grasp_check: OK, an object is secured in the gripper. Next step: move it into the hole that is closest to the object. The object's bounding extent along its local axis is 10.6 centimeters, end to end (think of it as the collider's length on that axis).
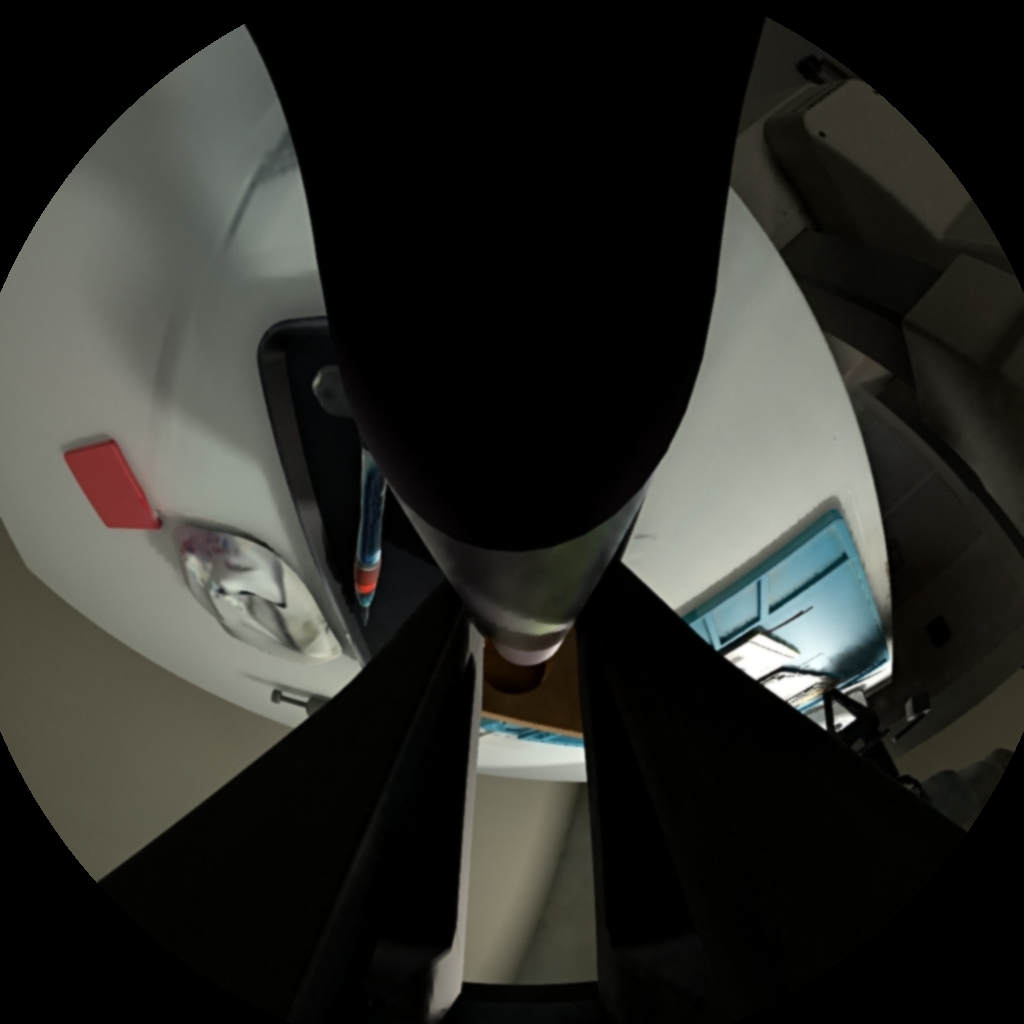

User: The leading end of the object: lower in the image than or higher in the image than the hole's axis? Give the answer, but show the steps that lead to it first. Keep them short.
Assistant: Leading end at (526, 628), hole at (514, 656)
Gap along the axis ≈ 15.8 mm
Pushed straight in, it lands at (519, 645)
Its miss has a component of 11.1 px up in the image
Scale that way ≈ 3.5 px/mm
Offset = 11.1 / 3.5 = 3.2 mm
Answer: higher

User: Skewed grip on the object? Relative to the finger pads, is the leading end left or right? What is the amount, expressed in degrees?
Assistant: 0°

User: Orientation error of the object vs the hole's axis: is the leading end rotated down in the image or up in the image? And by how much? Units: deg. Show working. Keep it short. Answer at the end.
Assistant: Leading end at (526, 628)
50 mm back along its center line: (525, 551)
If it were straight, that would be at (577, 507)
The difference has a component of 43.3 px down in the image
At about 7.21 px/mm, that's 43.3 / 7.21 = 6.0 mm
Its back end leans asin(6.0 / 50) = 7° that way, so its leading end points up in the image
Answer: 7° up

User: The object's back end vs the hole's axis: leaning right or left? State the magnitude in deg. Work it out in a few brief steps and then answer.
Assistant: Leading end at (526, 628)
50 mm back along its center line: (525, 551)
If it were straight, that would be at (577, 507)
The difference has a component of 53.5 px left
At about 8.32 px/mm, that's 53.5 / 8.32 = 6.4 mm
Its back end leans asin(6.4 / 50) = 7° that way, so its leading end points right
Answer: 7° left
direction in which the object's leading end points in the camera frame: [0.04, 0.46, 0.89]
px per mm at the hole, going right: 3.7
